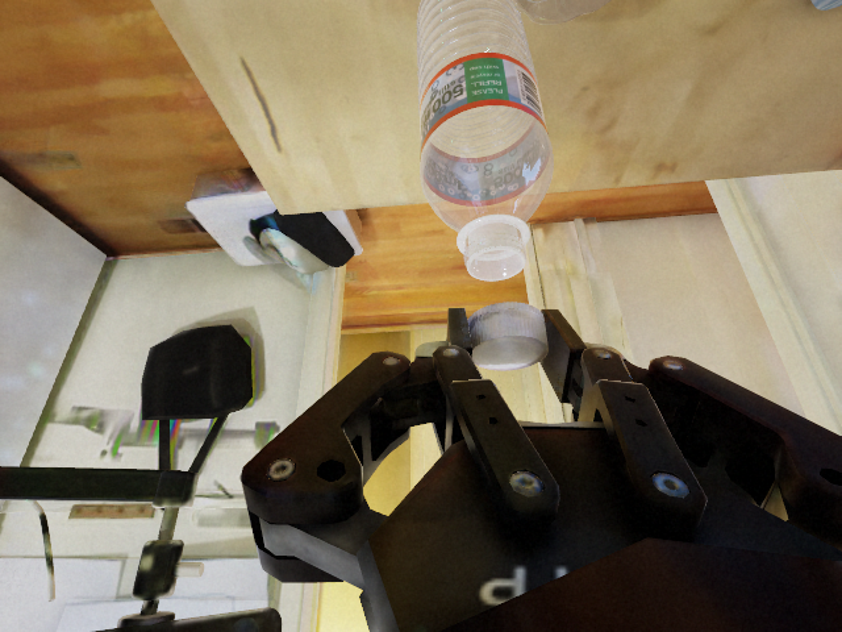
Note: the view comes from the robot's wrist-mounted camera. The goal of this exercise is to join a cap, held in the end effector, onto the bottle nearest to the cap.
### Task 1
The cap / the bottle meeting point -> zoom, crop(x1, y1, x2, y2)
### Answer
crop(420, 230, 590, 400)
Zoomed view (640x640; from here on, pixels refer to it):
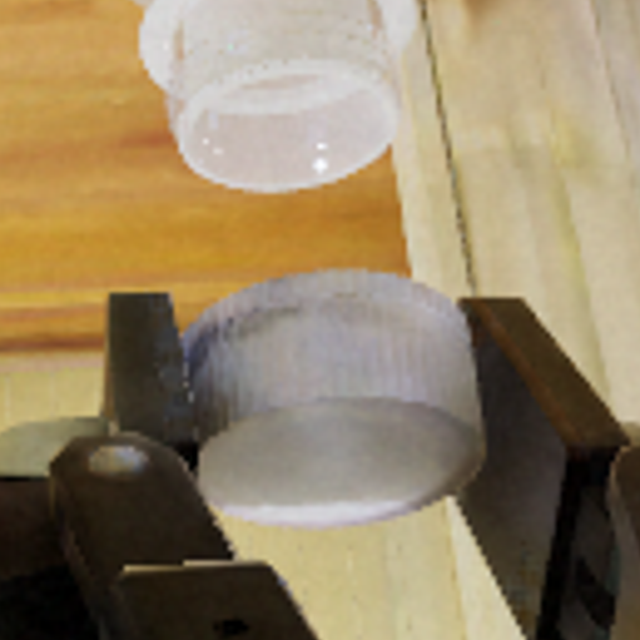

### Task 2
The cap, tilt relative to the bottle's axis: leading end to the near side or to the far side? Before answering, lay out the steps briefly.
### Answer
Leading end at (320, 347)
10 mm back along its center line: (330, 430)
If it were straight, that would be at (330, 433)
The difference has a component of 3.5 px to the near side
At about 3.75 px/mm, that's 3.5 / 3.75 = 0.9 mm
Its tail end leans asin(0.9 / 10) = 5° that way, so its leading end points to the far side
=> Far side

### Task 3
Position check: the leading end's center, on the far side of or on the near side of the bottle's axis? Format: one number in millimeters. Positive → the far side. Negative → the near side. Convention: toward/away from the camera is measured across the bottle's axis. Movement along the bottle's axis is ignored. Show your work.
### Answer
Leading end at (320, 347), bottle at (287, 133)
Gap along the axis ≈ 26.9 mm
Pushed straight on, it lands at (296, 135)
Its miss has a component of 3.0 px to the far side
Scale that way ≈ 4.86 px/mm
Offset = 3.0 / 4.86 = 0.6 mm
=> +0.6
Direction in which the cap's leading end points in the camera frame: [0.01, -0.84, 0.54]
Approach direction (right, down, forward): [-0.01, -0.89, 0.46]
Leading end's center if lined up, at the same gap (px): (311, 345)
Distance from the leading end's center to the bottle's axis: 1.1 mm
